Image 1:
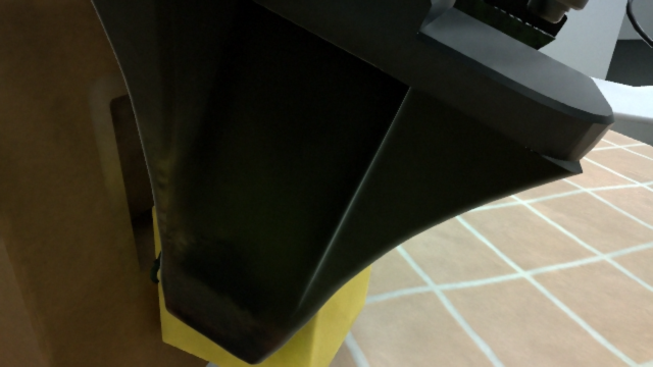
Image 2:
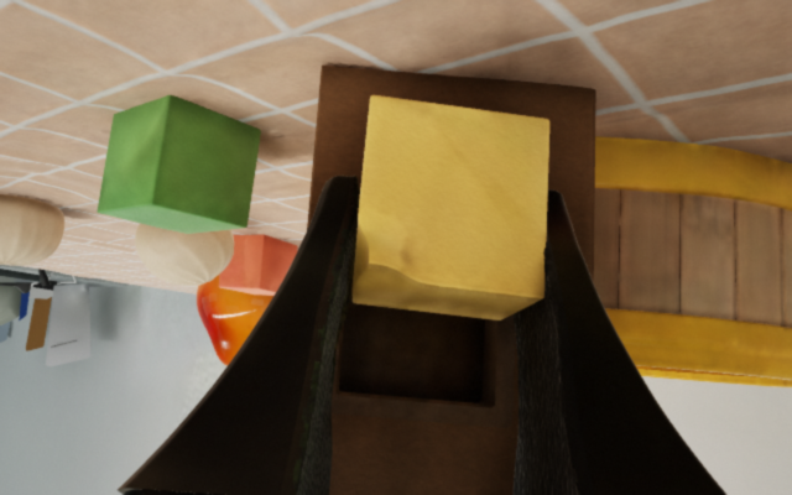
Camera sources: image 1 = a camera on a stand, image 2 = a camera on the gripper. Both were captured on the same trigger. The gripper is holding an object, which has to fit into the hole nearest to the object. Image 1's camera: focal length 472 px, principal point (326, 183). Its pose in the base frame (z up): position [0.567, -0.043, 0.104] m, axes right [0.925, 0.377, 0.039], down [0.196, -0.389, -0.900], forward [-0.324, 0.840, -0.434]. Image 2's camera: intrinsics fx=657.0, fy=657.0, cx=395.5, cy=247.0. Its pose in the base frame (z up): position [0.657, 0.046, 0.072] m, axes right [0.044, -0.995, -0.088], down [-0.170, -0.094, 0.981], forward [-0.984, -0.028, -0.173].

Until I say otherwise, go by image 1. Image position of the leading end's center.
(208, 240)

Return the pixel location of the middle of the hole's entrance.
(187, 161)

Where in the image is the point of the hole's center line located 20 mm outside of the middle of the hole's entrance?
(267, 178)

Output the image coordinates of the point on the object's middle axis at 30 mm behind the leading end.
(325, 284)

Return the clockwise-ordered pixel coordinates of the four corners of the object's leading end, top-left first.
(150, 206), (250, 148), (246, 263), (161, 344)

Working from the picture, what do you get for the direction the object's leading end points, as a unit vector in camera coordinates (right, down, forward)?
[-0.91, -0.27, 0.32]

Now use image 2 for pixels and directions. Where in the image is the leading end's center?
(432, 238)

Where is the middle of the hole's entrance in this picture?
(420, 320)

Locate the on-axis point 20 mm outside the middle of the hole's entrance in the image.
(427, 314)

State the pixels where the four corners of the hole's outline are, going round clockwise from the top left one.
(347, 236), (500, 247), (494, 407), (335, 397)

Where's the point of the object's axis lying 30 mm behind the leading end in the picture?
(454, 199)

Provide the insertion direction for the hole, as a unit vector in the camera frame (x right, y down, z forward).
[-0.04, 0.17, 0.98]

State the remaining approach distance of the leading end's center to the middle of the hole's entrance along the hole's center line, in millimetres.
4.6 mm

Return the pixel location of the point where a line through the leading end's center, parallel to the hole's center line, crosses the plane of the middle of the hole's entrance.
(430, 242)

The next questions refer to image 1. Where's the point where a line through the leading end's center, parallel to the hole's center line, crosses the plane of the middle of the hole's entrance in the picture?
(191, 236)

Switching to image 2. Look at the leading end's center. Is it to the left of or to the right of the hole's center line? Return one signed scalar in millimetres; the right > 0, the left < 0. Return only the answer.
2.6

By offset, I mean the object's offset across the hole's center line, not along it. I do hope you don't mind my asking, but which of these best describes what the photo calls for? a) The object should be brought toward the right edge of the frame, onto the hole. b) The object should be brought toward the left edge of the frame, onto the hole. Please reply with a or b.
b

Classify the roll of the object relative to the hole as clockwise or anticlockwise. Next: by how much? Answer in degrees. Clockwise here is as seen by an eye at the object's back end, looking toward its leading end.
clockwise, 1°

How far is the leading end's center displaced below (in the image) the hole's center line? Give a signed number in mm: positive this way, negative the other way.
-18.6

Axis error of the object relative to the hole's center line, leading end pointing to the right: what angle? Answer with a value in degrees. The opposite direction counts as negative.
-2

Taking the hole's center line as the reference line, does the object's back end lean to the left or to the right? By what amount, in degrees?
right, 2°

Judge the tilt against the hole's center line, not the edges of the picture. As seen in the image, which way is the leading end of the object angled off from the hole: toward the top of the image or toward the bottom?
bottom

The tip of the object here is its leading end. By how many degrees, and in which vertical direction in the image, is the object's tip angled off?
4° down
